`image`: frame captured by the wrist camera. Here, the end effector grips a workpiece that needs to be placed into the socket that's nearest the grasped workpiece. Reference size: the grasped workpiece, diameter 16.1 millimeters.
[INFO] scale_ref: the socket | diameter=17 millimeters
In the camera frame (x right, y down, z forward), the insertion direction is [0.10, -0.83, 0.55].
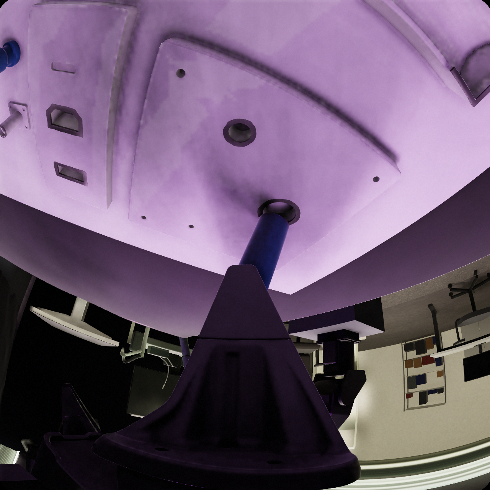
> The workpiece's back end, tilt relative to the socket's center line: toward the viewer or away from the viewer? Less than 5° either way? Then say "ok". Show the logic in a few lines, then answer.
Leading end at x=274, y=223
20 mm back along its center line: x=261, y=254
If it were straight, that would be at x=272, y=256
The difference has a component of 0.6 px toward the viewer
At about 1.12 px/mm, that's 0.6 / 1.12 = 0.5 mm
Its back end leans asin(0.5 / 20) = 1° that way, so its leading end points away from the viewer
Answer: ok

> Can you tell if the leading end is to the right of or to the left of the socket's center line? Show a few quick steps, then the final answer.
Leading end at x=274, y=223, socket at x=279, y=213
Gap along the axis ≈ 4.3 mm
Pushed straight in, it lands at x=274, y=216
Its miss has a component of 5.1 px to the left
Scale that way ≈ 1.93 px/mm
Offset = 5.1 / 1.93 = 2.6 mm
Answer: Left

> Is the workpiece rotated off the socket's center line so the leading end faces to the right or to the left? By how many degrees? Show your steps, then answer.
Leading end at x=274, y=223
20 mm back along its center line: x=261, y=254
If it were straight, that would be at x=272, y=256
The difference has a component of 10.9 px to the left
At about 2.16 px/mm, that's 10.9 / 2.16 = 5.0 mm
Its back end leans asin(5.0 / 20) = 14° that way, so its leading end points to the right
Answer: 14° right

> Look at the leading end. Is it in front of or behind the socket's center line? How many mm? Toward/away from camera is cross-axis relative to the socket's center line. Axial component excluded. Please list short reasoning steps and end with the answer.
Leading end at x=274, y=223, socket at x=279, y=213
Gap along the axis ≈ 4.3 mm
Pushed straight in, it lands at x=274, y=216
Its miss has a component of 3.2 px away from the viewer
Scale that way ≈ 1.27 px/mm
Offset = 3.2 / 1.27 = 2.5 mm
Answer: 2.5 mm behind

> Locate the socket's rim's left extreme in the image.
x=262, y=213

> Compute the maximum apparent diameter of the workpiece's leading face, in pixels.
31

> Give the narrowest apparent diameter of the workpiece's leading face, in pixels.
20

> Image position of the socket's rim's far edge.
x=279, y=224

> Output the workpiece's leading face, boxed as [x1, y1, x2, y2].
[259, 212, 289, 233]

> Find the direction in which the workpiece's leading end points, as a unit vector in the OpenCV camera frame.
[0.35, -0.78, 0.52]

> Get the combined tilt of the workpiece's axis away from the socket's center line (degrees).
15
